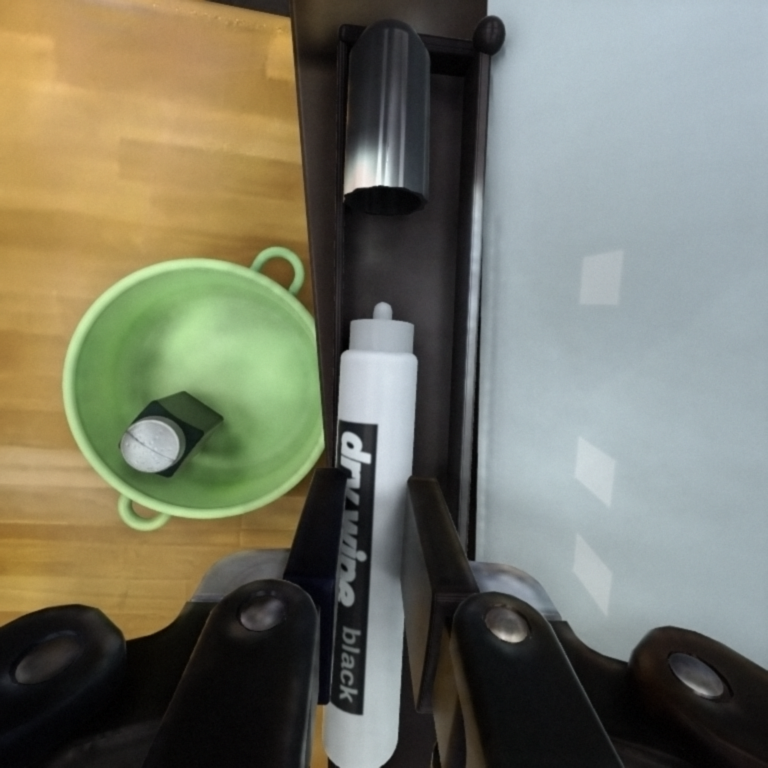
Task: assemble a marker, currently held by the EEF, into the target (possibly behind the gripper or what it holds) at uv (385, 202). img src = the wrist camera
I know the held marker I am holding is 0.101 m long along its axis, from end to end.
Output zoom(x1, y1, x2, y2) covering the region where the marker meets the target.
zoom(160, 80, 560, 480)
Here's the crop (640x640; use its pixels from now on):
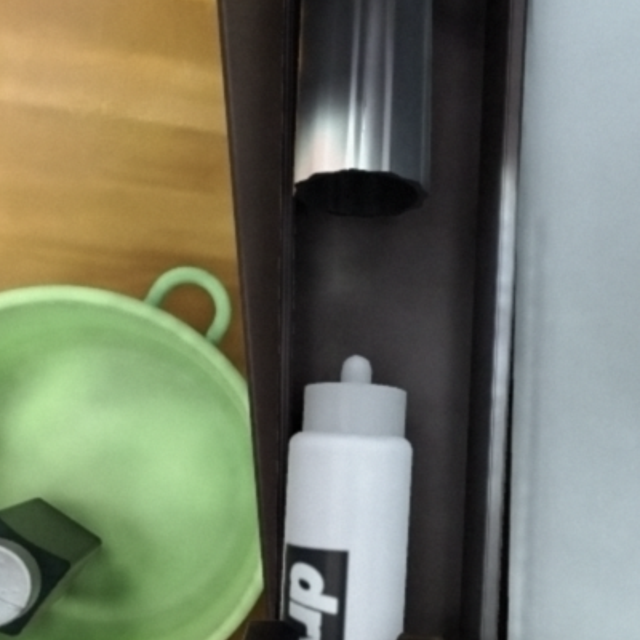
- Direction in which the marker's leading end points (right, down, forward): [0.05, -1.00, -0.01]
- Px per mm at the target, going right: 7.3
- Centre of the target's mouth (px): [360, 195]
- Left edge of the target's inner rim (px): [302, 193]
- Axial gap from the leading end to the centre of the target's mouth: 21.2 mm
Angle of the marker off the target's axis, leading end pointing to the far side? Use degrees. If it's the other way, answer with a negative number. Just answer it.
5
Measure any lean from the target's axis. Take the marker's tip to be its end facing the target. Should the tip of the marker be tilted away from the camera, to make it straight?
No
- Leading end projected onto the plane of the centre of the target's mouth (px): [362, 200]
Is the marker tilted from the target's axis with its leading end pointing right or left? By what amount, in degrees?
Right, 1 degree
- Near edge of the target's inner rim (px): [361, 172]
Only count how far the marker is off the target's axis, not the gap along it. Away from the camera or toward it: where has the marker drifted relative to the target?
Away from it
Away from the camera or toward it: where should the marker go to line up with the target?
Toward it
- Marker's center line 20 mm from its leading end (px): [350, 495]
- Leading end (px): [357, 355]
